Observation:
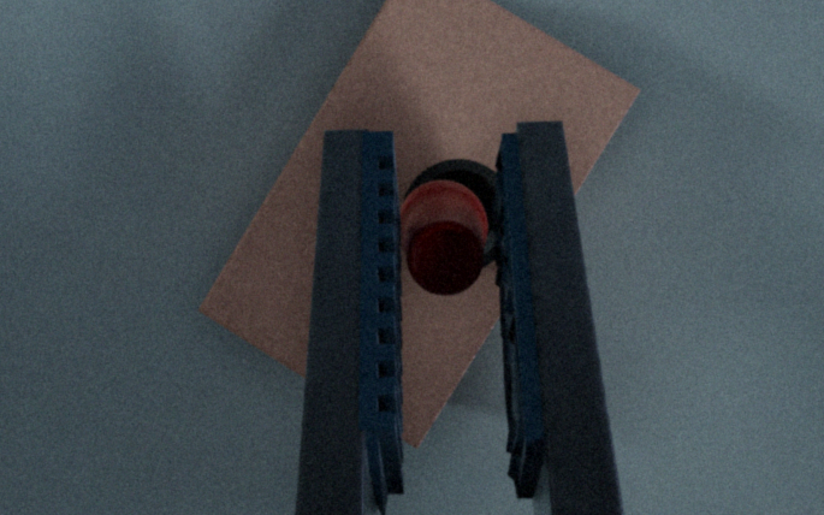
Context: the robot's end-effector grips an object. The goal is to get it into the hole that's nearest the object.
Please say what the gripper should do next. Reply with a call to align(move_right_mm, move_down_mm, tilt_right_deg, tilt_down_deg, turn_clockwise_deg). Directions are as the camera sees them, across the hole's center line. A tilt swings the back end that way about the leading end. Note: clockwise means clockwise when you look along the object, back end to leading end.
align(2.9, -0.6, 1, -4, 0)
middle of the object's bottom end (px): [442, 223]
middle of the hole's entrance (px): [458, 215]
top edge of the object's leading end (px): [442, 179]
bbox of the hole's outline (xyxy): [412, 169, 505, 262]
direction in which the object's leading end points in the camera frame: [0.09, -0.07, 0.99]

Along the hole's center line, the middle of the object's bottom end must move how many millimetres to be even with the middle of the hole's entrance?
Hard to tell when looking along the axis: roughly 2 to 21 mm. A side view would help.
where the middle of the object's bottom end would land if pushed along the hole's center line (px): [441, 219]
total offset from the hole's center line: 3.0 mm
